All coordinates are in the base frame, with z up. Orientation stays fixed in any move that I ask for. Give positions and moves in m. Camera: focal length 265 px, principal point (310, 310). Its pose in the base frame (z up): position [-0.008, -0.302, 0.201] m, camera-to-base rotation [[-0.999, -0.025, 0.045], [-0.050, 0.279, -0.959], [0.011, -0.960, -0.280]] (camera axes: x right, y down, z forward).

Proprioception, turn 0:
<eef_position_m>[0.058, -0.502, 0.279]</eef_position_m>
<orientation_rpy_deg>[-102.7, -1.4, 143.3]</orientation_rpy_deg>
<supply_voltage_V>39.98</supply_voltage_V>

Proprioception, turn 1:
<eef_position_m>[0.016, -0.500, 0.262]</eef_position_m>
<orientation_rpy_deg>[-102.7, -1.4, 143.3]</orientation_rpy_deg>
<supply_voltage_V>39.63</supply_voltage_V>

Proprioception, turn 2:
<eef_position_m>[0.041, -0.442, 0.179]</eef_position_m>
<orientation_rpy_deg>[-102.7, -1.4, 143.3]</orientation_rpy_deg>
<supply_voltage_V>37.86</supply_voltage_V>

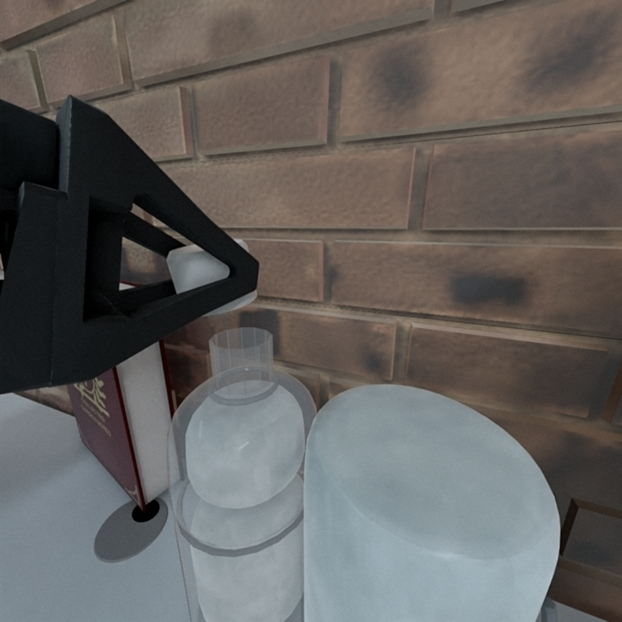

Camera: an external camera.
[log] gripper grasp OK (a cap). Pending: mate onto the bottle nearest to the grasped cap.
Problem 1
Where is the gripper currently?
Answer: [0.041, -0.442, 0.179]
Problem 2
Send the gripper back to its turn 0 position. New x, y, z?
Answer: [0.058, -0.502, 0.279]
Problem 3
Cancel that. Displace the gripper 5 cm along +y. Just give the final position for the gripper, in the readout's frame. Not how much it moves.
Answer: [0.041, -0.392, 0.179]
